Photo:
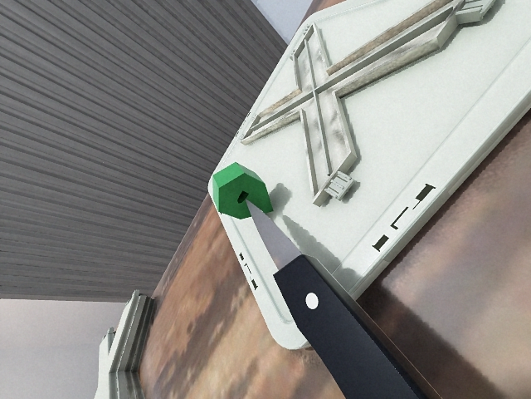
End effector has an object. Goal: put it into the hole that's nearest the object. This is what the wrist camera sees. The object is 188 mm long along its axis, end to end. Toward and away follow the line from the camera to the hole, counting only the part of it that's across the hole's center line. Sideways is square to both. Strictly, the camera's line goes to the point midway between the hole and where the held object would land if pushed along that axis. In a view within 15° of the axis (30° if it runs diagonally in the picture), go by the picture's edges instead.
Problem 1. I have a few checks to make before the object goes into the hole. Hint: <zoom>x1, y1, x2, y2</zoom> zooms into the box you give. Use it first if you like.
<zoom>210, 160, 310, 260</zoom>
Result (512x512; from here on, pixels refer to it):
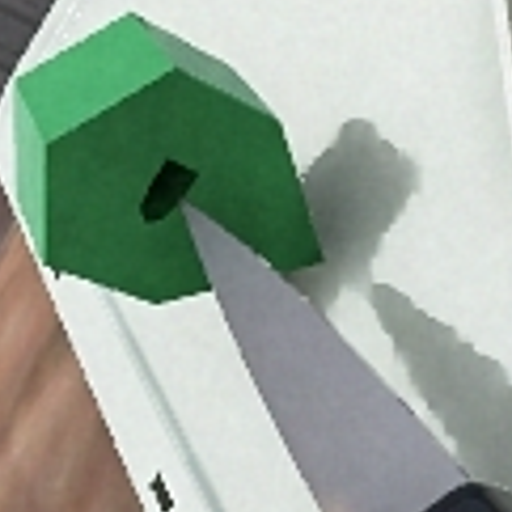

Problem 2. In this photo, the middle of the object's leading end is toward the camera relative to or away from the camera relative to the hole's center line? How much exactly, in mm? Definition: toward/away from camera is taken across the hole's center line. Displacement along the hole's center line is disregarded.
away, 1.9 mm

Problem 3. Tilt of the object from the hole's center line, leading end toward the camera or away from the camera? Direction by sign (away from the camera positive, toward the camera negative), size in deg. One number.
1
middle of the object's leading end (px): [180, 199]
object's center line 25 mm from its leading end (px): [244, 292]
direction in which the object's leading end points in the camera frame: [-0.41, -0.49, 0.77]
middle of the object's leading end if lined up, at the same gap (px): [165, 196]
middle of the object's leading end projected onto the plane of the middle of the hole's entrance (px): [179, 197]
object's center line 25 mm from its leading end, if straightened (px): [242, 295]
